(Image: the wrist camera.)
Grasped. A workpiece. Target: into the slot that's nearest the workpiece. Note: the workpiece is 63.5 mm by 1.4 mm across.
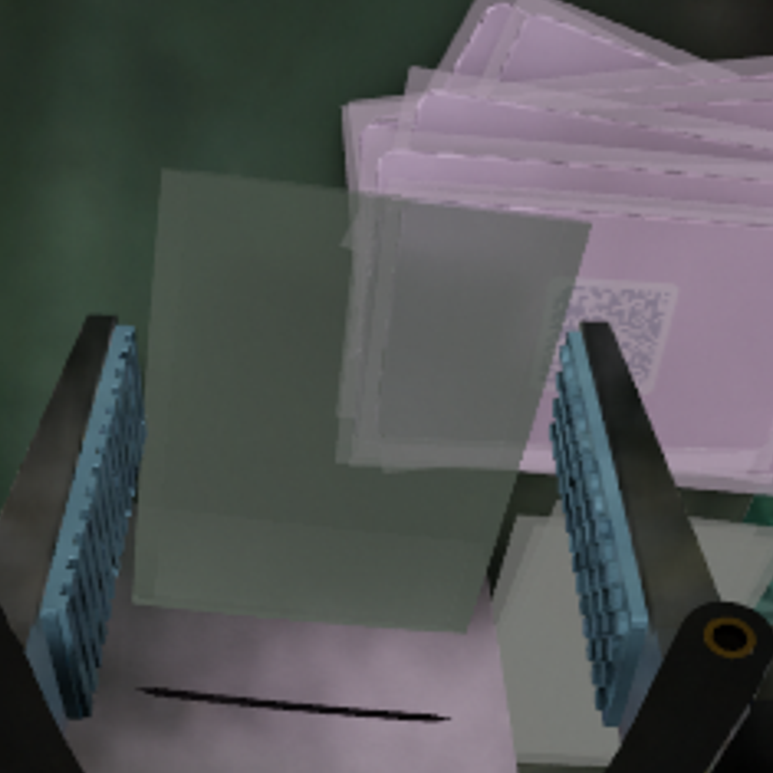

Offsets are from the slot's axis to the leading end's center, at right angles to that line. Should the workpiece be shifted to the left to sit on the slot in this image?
No

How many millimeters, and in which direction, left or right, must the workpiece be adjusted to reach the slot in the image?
2.3 mm, right

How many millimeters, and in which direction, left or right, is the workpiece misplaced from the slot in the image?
2.3 mm, left

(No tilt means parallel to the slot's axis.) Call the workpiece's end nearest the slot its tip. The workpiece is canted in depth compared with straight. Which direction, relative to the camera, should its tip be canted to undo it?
Toward the camera
